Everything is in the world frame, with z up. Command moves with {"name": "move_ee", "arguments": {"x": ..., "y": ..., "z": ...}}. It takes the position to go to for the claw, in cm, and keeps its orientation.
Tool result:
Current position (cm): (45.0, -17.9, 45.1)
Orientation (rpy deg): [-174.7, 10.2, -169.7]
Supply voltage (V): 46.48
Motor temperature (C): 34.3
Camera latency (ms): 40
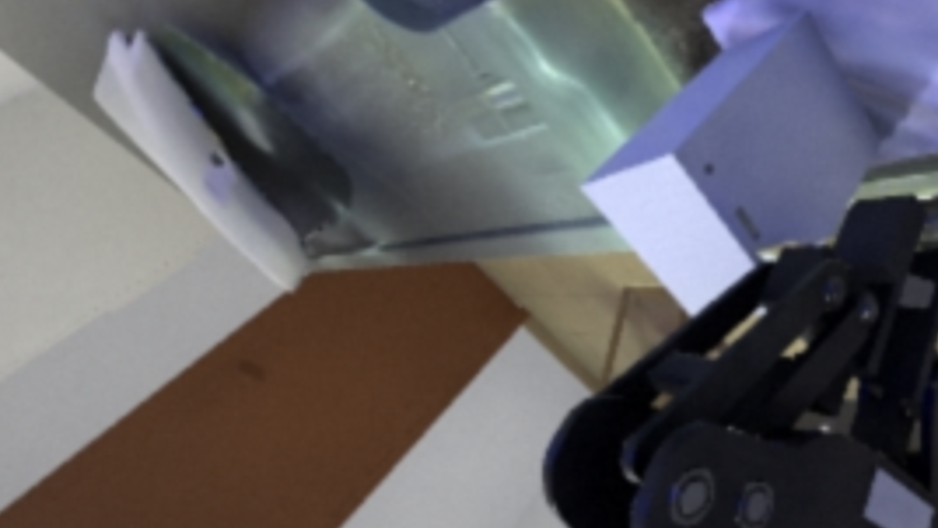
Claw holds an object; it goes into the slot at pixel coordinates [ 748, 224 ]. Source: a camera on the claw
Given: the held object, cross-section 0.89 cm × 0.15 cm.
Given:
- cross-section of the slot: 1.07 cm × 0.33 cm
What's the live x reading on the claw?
45.0 cm
